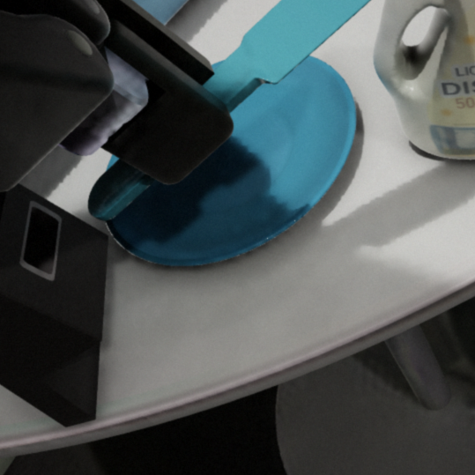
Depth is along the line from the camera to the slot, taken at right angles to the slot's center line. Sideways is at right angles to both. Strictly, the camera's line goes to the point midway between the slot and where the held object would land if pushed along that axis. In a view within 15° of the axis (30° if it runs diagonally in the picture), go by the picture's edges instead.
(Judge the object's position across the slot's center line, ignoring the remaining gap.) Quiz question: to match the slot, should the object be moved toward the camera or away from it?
Away from it

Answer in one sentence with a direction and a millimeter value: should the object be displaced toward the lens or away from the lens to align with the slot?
It should be displaced 0.8 mm away from the lens.

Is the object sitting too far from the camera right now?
No

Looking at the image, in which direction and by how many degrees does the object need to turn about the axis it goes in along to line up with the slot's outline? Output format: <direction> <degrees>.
clockwise 5

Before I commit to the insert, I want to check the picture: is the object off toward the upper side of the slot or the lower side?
It's off toward the lower side in the picture.

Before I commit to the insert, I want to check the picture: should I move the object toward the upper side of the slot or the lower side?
Move it toward the upper side in the picture.

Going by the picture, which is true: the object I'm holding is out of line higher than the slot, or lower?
lower

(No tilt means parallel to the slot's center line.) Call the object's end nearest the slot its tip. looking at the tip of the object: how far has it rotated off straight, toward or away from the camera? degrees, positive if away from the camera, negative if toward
-8°

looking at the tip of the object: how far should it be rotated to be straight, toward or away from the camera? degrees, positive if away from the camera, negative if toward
+8°

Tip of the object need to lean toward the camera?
No

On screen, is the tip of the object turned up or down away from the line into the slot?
down
